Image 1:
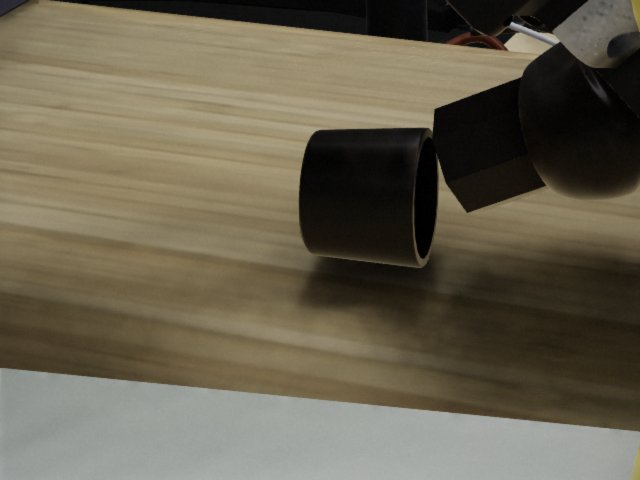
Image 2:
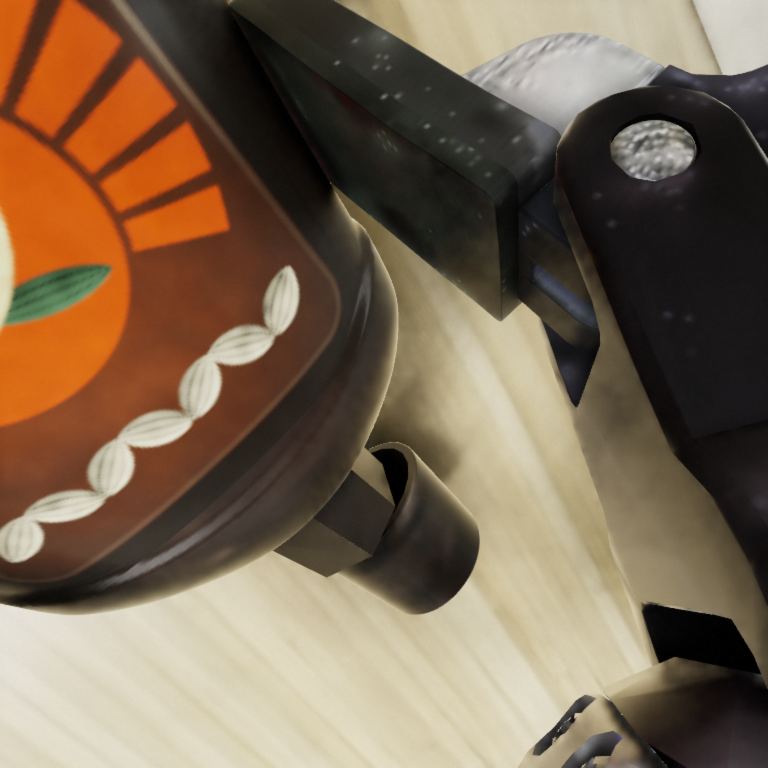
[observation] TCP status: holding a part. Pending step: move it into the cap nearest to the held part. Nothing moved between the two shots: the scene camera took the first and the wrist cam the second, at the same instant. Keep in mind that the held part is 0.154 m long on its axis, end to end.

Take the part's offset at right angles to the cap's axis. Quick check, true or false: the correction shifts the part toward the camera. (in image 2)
False
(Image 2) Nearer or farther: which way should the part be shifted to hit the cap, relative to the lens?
Farther
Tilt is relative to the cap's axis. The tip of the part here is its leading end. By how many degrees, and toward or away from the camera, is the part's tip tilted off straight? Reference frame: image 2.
24 degrees, away from the camera.
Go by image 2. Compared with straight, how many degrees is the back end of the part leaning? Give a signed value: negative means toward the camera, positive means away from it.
-24°
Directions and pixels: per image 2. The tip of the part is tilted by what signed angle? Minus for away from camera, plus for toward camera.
-24°
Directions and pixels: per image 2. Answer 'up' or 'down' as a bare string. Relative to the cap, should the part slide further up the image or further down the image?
up
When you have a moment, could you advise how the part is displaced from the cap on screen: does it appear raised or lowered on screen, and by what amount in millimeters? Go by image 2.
Lowered, 4.9 mm
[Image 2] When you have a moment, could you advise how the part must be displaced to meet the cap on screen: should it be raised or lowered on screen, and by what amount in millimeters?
Raised, 4.9 mm
